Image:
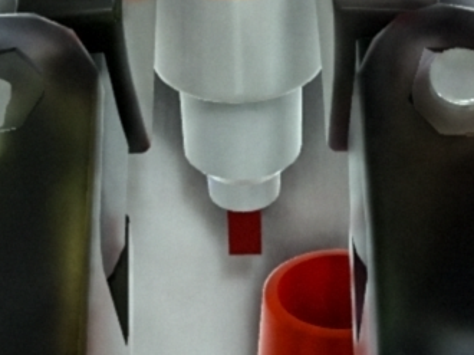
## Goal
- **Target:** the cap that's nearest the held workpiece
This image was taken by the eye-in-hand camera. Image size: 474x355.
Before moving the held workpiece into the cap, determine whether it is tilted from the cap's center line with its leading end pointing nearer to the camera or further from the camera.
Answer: Further
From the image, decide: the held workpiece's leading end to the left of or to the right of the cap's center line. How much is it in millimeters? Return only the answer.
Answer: 9.0 mm left
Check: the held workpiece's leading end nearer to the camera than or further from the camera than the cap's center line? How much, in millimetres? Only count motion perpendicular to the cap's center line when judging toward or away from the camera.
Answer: 2.9 mm further
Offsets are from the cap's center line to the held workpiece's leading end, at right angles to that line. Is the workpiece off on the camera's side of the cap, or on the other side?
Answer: the other side
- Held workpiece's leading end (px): x=245, y=245
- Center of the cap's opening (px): x=339, y=290
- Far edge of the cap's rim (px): x=336, y=255
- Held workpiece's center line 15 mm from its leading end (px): x=240, y=112
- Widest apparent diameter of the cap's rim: 125 px
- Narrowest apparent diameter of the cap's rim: 73 px
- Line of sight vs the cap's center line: 56°
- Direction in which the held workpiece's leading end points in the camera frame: [0.03, 0.94, 0.34]
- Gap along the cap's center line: 3.2 mm
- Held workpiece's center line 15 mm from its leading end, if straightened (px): x=241, y=106
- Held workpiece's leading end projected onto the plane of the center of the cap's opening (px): x=246, y=274
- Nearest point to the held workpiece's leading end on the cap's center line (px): x=339, y=261
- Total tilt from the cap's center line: 4°
